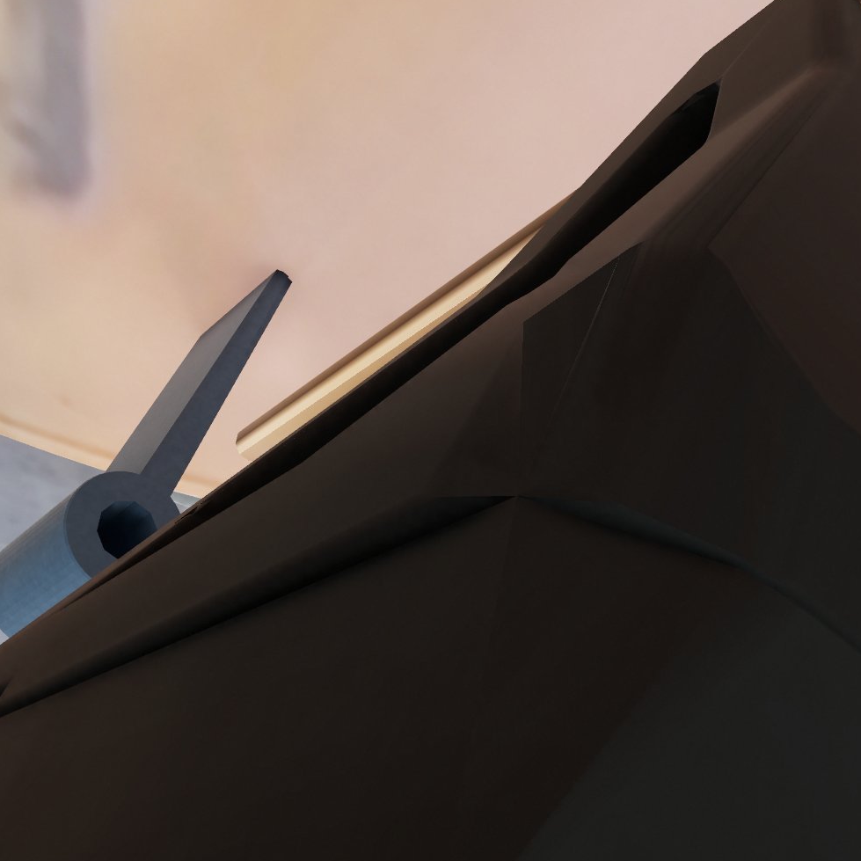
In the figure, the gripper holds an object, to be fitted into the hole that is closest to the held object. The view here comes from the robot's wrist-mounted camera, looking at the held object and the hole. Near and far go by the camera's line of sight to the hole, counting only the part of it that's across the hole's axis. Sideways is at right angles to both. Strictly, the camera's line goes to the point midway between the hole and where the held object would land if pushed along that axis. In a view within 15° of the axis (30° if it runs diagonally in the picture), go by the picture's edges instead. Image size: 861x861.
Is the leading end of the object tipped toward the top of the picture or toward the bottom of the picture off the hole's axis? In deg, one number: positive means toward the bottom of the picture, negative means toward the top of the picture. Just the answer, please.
-1
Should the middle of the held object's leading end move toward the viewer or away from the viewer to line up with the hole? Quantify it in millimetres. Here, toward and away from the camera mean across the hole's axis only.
Toward, 8.9 mm
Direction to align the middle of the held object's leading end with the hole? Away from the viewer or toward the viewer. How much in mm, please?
Toward, 8.9 mm
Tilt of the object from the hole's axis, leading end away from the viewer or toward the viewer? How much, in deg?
Away, 11°
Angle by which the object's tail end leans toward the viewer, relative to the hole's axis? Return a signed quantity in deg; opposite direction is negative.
11
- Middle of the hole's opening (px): (127, 530)
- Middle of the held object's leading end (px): (250, 445)
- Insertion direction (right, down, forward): [-0.65, 0.45, 0.61]
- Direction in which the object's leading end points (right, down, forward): [-0.56, 0.37, 0.74]
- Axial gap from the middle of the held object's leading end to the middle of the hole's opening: 26.7 mm
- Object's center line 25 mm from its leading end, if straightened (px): (342, 379)
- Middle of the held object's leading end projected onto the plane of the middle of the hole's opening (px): (167, 505)
